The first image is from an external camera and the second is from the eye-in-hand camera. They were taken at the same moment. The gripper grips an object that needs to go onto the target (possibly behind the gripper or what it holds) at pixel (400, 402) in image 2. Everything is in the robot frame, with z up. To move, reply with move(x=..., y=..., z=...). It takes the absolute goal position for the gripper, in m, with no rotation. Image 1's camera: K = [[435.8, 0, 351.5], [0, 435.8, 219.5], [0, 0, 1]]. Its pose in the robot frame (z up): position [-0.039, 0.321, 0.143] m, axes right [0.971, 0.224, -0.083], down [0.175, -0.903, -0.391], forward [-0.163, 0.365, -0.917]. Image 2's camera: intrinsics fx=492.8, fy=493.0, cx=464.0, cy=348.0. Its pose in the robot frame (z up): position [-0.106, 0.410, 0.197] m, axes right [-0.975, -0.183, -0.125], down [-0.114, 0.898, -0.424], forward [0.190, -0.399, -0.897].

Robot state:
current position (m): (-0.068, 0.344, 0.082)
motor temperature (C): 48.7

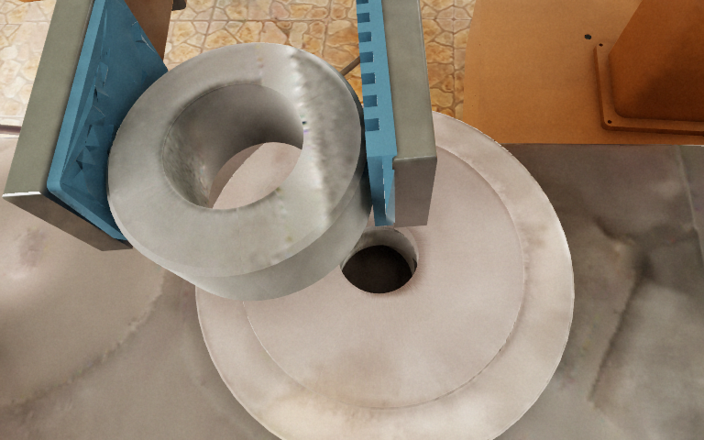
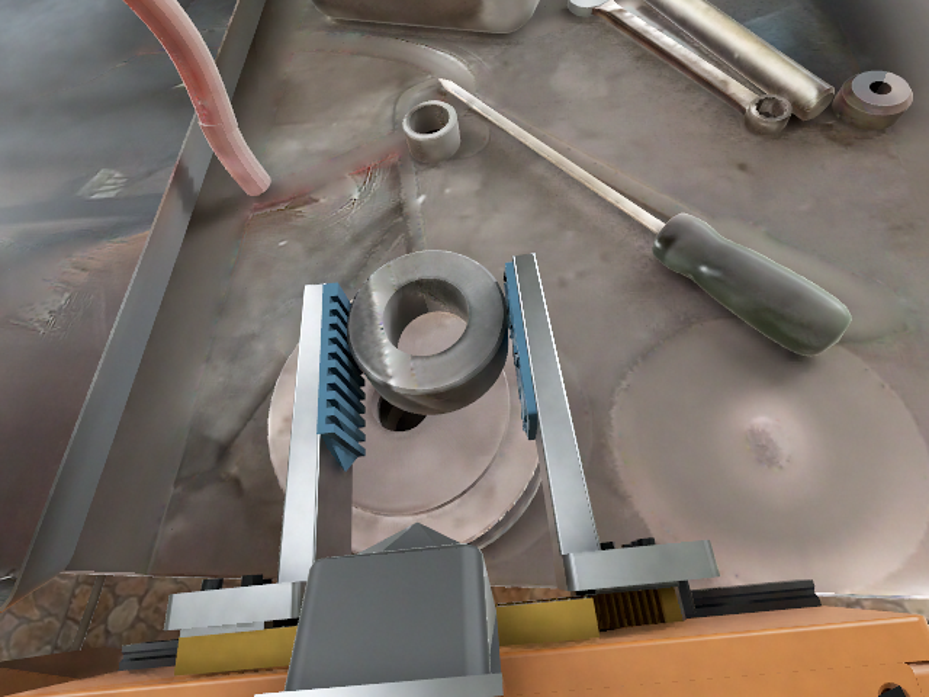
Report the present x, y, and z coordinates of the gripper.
(-0.068, 0.344, 0.082)
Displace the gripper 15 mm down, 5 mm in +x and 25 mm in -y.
move(x=-0.063, y=0.319, z=0.067)
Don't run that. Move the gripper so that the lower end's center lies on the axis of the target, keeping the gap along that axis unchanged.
move(x=-0.048, y=0.350, z=0.082)
